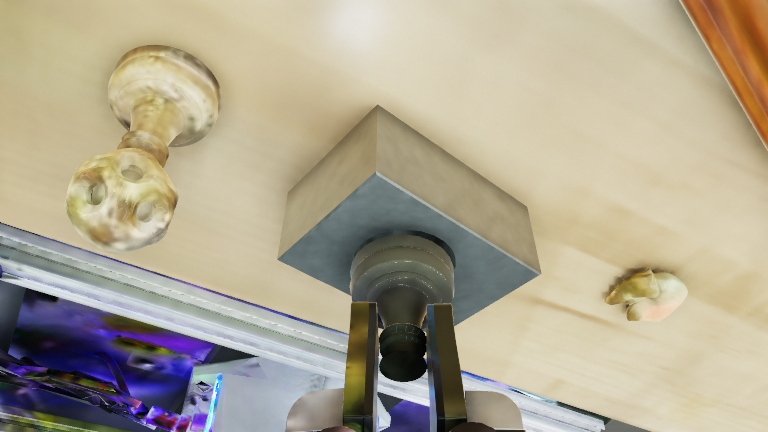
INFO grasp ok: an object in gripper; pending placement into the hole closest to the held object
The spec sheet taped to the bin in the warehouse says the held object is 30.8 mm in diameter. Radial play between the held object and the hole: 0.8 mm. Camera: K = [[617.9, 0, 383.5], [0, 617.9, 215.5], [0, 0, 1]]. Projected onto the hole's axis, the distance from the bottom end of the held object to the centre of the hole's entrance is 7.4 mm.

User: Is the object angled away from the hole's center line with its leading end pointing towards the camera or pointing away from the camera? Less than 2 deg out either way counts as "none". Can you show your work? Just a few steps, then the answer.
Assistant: If it were straight, the object would be seen about 52° from end-on
It's seen about 43° from end-on
Its tail end leans 52 - 43 = 9° towards the camera, so its leading end points away from the camera
Answer: away

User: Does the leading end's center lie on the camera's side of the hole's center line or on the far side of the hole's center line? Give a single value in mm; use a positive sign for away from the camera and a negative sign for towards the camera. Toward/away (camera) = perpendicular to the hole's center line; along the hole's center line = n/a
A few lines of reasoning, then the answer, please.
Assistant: Leading end at (401, 274), hole at (403, 264)
Gap along the axis ≈ 7.4 mm
Pushed straight in, it lands at (401, 255)
Its miss has a component of 9.5 px towards the camera
Scale that way ≈ 2.05 px/mm
Offset = 9.5 / 2.05 = 4.6 mm
Answer: -4.6
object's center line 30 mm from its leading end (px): (403, 353)
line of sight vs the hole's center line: 51 deg
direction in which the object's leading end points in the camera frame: [0.01, -0.61, 0.79]
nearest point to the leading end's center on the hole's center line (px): (404, 283)
